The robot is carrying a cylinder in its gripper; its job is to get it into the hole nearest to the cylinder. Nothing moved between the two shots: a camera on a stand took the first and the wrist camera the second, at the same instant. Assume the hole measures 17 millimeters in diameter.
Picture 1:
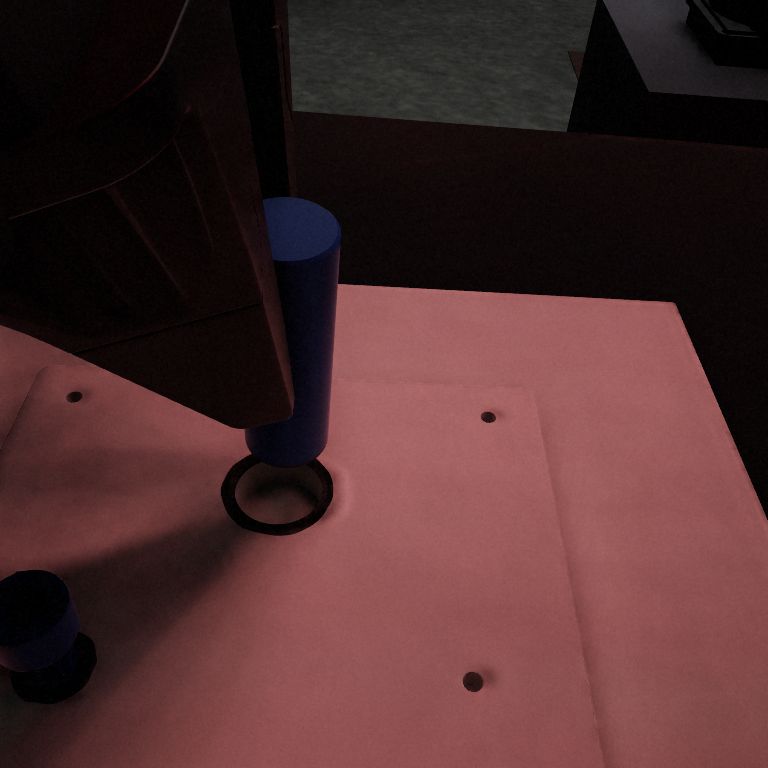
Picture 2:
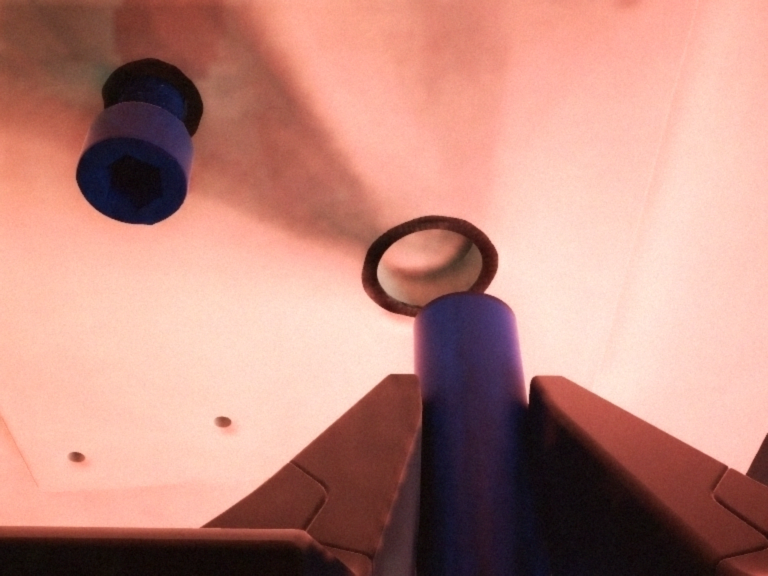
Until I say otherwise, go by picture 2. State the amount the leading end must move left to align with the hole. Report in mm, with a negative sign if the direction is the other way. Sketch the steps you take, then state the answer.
Leading end at (464, 325), hole at (430, 270)
Gap along the axis ≈ 11.2 mm
Pushed straight in, it lands at (454, 275)
Its miss has a component of 22.4 px right
Scale that way ≈ 6.19 px/mm
Offset = 22.4 / 6.19 = 3.6 mm
Answer: 3.6

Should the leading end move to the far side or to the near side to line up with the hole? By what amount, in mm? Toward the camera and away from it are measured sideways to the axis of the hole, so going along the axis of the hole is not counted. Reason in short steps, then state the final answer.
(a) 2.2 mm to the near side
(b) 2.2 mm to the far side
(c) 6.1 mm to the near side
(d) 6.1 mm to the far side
Picture 2: leading end at (464, 325), hole at (430, 270)
Picture 1: leading end at (286, 435), hole at (278, 488)
Let g be the gap along the axis, d the offset away from picture 2's camera, and s the offset to the right in picture 2
s ≈ 3.6 mm
In picture 2 it looks 9.1 mm out along the axis: 0.68 g + 0.74 d - 0.01 s = 9.1
In picture 1 it looks 2.0 mm across the axis (right is positive): 1.0 d - 0.05 s = 2.0
Solving: g = 11.1 mm, d = 2.2 mm
Answer: a

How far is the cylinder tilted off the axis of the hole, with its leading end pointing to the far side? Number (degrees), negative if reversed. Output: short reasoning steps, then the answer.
If it were straight, the cylinder would be seen about 47° from end-on
It's seen about 48° from end-on
Its back end leans 48 - 47 = 1° to the far side, so its leading end points to the near side
Answer: -1

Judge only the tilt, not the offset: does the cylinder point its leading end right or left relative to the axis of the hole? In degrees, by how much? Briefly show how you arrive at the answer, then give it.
Leading end at (464, 325)
30 mm back along its center line: (477, 500)
If it were straight, that would be at (501, 495)
The difference has a component of 23.9 px left
At about 7.95 px/mm, that's 23.9 / 7.95 = 3.0 mm
Its back end leans asin(3.0 / 30) = 6° that way, so its leading end points right
Answer: right, 6°

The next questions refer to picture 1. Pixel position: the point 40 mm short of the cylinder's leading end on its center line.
(286, 276)

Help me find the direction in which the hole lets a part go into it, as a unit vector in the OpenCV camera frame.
[-0.06, 0.73, 0.68]

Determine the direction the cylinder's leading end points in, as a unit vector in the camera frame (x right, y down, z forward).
[-0.09, 0.66, 0.75]

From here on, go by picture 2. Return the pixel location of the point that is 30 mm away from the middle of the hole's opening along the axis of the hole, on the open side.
(457, 419)

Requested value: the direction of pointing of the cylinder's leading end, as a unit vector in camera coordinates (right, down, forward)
[0.02, -0.71, 0.71]

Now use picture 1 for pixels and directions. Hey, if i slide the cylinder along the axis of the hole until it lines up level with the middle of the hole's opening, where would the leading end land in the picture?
(288, 473)

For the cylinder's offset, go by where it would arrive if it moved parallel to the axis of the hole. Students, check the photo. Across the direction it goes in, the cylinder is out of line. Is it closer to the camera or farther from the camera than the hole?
Farther

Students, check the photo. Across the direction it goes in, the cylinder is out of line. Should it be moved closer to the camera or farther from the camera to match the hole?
Closer
